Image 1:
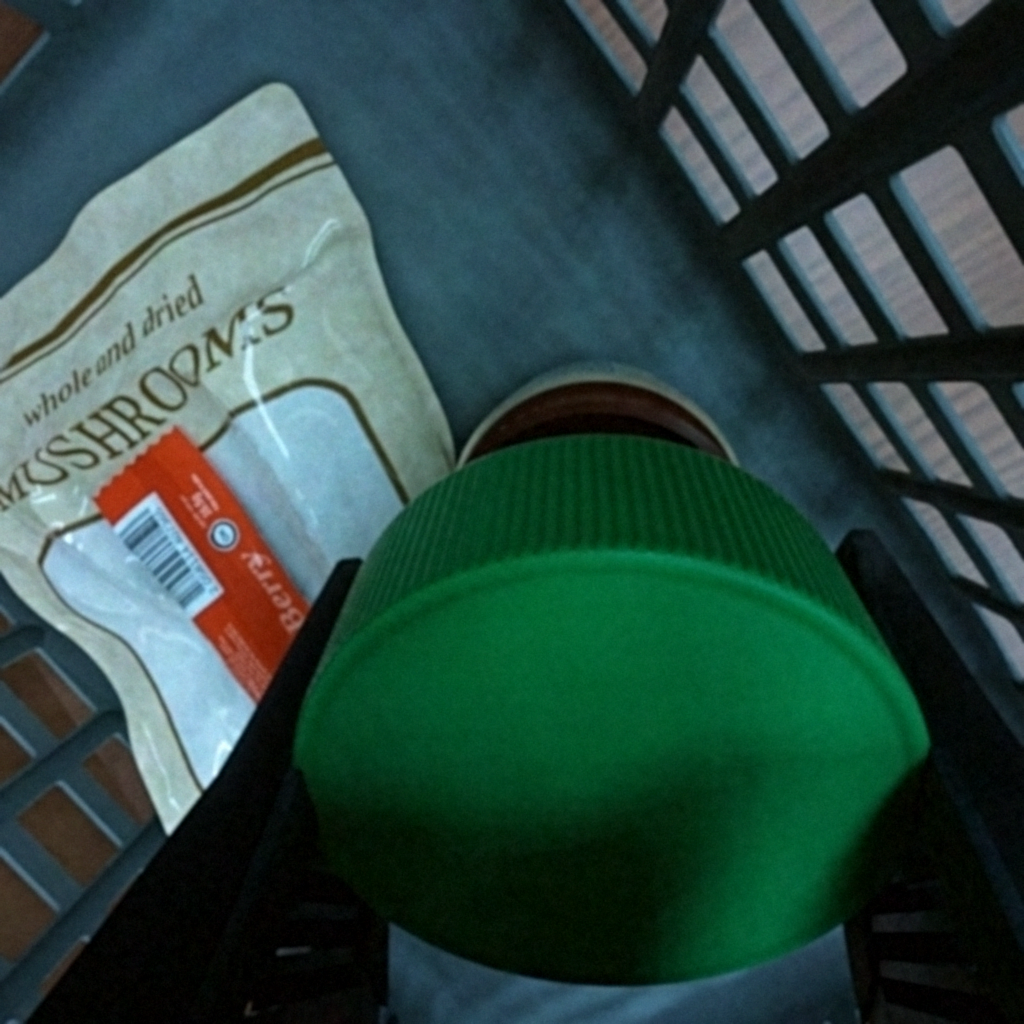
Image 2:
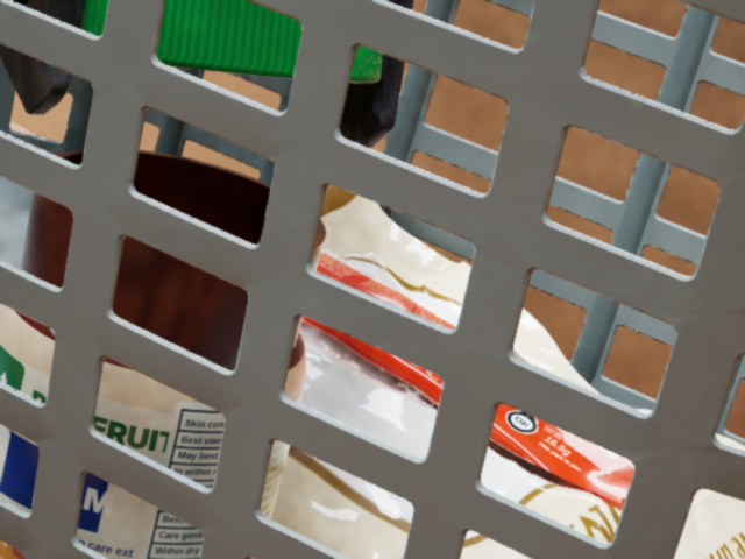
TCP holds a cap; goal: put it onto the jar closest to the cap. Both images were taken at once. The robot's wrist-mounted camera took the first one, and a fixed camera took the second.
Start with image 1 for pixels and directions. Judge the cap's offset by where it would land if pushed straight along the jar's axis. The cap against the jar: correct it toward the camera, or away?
toward the camera
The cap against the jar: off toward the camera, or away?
away
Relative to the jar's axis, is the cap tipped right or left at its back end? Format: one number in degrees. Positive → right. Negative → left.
1.4
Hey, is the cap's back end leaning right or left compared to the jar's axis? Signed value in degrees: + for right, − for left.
1.4
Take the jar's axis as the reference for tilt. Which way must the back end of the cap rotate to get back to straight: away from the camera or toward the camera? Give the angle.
Toward the camera, 14.2°
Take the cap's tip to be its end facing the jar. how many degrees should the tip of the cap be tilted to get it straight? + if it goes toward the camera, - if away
-14.2°
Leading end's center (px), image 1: (591, 663)
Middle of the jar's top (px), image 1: (594, 569)
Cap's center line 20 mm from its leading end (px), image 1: (597, 782)
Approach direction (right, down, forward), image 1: [0.11, -0.24, 0.96]
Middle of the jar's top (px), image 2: (183, 199)
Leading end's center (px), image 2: (208, 62)
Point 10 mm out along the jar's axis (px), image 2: (194, 152)
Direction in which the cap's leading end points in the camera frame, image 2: [-0.11, 0.99, 0.13]
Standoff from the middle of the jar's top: 27.4 mm
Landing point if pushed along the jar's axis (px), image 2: (179, 191)
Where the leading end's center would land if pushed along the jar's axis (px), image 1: (591, 591)
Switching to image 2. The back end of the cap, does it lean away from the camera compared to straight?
Yes
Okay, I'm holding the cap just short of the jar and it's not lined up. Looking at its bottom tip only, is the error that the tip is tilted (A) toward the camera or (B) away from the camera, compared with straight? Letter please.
A
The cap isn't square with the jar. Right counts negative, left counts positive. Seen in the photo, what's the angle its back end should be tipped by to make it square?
-6.8°
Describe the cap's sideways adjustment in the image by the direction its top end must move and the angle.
Right, 6.8°
